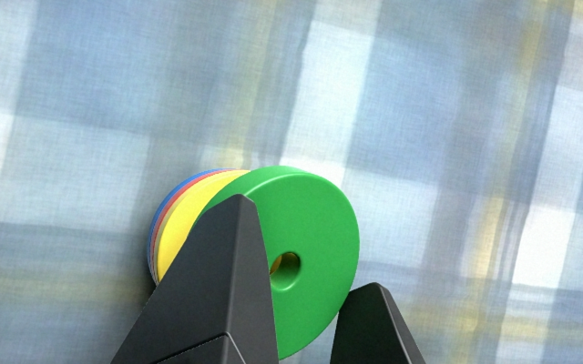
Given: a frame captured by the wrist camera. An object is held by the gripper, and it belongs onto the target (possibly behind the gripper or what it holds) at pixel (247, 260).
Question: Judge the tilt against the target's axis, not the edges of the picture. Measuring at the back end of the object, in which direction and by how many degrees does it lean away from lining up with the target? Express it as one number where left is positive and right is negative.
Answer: -18°
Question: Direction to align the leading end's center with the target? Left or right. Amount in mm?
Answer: 0.8 mm left
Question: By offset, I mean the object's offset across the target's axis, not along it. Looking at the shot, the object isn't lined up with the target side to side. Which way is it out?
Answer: Right
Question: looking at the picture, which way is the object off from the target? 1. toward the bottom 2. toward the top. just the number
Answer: 2
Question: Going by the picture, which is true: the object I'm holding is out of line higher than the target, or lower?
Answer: higher
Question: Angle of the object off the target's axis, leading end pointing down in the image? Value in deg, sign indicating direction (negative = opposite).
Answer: -11
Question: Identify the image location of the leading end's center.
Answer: (265,259)
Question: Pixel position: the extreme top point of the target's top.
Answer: (247,170)
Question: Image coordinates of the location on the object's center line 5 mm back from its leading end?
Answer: (278,267)
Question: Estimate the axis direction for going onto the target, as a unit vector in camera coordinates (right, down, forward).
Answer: [-0.33, -0.06, 0.94]
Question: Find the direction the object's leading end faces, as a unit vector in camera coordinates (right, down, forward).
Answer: [-0.59, -0.24, 0.77]
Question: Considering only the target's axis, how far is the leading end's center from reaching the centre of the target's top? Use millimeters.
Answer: 12.2 mm
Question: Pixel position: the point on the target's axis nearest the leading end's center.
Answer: (262,270)
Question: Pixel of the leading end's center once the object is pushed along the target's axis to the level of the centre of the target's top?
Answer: (250,250)
